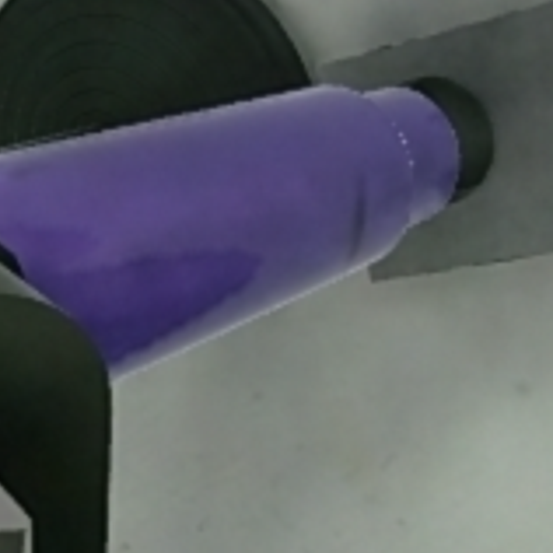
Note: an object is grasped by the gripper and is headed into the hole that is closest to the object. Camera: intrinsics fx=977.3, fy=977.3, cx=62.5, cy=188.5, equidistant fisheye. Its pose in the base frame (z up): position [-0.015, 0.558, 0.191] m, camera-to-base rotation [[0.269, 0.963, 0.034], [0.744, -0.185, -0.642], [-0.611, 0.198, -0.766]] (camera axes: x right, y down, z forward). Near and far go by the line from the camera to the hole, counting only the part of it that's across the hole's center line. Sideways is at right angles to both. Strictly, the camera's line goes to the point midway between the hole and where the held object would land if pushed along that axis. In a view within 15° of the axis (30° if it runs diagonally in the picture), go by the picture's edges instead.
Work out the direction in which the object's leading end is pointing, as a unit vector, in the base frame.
[0.03, 0.26, -0.97]

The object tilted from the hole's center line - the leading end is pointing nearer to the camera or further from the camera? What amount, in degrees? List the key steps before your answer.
Leading end at (404, 154)
50 mm back along its center line: (222, 215)
If it were straight, that would be at (295, 212)
The difference has a component of 71.9 px further from the camera
At about 5.92 px/mm, that's 71.9 / 5.92 = 12.1 mm
Its tail end leans asin(12.1 / 50) = 14° that way, so its leading end points nearer to the camera
So: Nearer, 14°

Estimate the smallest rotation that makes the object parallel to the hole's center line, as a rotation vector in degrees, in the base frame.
[-15, 2, 0]

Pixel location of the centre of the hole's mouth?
(431, 141)

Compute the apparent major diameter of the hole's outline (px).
131 px

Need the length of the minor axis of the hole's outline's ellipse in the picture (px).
121 px

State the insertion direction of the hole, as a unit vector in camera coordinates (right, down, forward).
[0.61, -0.20, 0.77]

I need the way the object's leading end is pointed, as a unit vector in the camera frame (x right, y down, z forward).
[0.79, -0.21, 0.57]

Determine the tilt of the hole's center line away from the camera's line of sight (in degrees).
19°

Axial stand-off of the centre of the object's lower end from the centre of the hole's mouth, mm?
18.9 mm

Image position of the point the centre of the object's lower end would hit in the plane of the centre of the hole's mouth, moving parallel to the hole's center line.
(433, 138)
